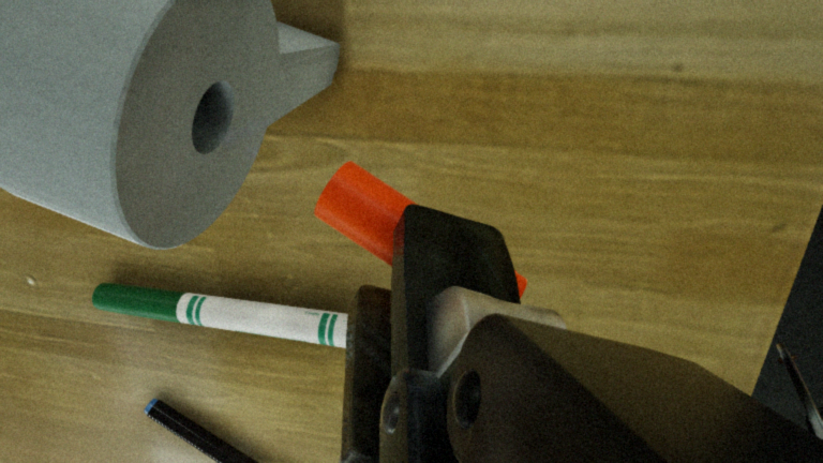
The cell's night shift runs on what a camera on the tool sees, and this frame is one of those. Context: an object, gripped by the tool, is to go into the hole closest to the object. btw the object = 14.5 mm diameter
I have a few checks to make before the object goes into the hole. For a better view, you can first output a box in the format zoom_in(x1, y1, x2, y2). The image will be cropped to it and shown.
zoom_in(110, 0, 460, 350)
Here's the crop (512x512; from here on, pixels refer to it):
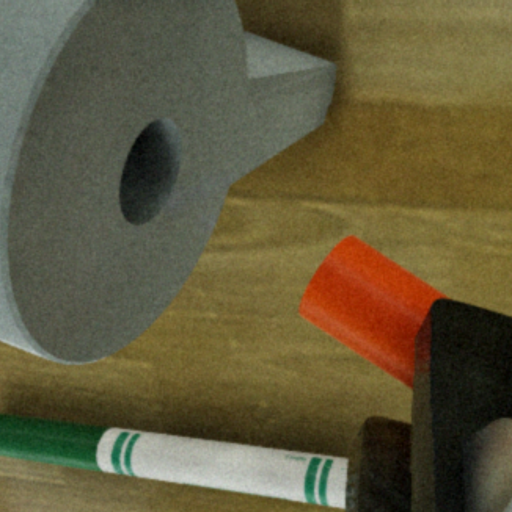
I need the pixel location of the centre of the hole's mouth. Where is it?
[152, 172]
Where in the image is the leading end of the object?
[326, 275]
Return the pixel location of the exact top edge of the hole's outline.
[171, 119]
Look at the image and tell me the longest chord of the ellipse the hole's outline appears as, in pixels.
111 px
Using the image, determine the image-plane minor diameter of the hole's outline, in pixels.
54 px
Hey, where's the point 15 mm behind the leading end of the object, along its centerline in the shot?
[409, 329]
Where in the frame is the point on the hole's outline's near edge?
[125, 161]
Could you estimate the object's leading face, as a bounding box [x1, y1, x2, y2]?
[297, 234, 354, 315]
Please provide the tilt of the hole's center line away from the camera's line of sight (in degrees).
64 degrees
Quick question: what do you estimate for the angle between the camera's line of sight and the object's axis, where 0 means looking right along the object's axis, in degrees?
77 degrees
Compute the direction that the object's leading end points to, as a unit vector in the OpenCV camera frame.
[-0.83, -0.55, 0.05]
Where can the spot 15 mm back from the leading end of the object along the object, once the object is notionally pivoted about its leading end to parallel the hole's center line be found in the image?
[419, 310]
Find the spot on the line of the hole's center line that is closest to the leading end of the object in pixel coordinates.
[339, 242]
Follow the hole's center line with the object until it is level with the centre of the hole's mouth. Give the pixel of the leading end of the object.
[138, 204]
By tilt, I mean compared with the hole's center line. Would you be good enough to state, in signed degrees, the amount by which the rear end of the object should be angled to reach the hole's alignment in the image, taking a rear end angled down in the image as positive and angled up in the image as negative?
-13°
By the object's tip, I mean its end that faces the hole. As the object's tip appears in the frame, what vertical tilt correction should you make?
Tip tilted down
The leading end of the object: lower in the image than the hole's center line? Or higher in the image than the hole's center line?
lower
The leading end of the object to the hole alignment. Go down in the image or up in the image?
up
